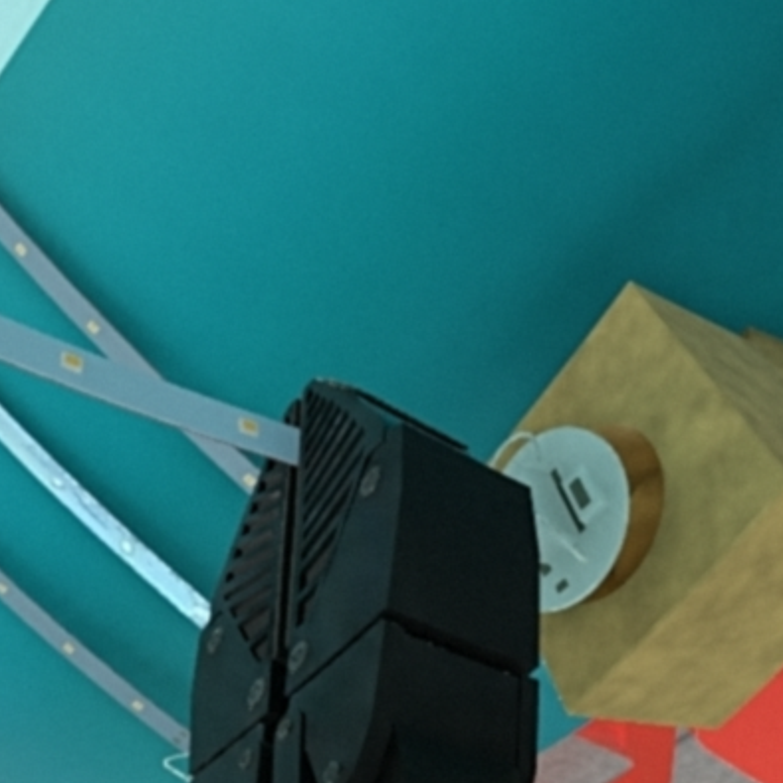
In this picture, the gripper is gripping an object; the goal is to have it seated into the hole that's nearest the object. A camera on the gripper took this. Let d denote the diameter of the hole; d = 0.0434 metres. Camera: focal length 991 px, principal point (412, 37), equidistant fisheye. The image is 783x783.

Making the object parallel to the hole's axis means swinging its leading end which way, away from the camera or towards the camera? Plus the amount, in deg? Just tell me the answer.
Towards, 5°
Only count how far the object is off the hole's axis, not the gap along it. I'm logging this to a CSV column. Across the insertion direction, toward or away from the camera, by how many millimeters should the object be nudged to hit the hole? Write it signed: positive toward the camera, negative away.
-2
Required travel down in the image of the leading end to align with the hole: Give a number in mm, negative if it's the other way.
-4
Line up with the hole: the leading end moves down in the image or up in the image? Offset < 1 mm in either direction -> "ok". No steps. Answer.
Up
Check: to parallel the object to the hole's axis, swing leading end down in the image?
Yes
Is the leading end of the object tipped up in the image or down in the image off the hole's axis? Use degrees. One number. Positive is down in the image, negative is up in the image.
-2
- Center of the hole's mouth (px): (592, 512)
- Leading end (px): (556, 519)
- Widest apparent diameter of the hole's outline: 187 px
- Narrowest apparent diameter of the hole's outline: 125 px
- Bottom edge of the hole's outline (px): (561, 601)
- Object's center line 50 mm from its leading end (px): (373, 470)
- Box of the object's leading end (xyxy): [491, 429, 631, 611]
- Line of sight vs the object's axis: 45°
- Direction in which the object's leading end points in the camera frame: [0.77, 0.46, 0.43]
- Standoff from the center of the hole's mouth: 11 mm
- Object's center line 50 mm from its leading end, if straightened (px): (366, 456)
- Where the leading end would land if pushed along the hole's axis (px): (593, 530)
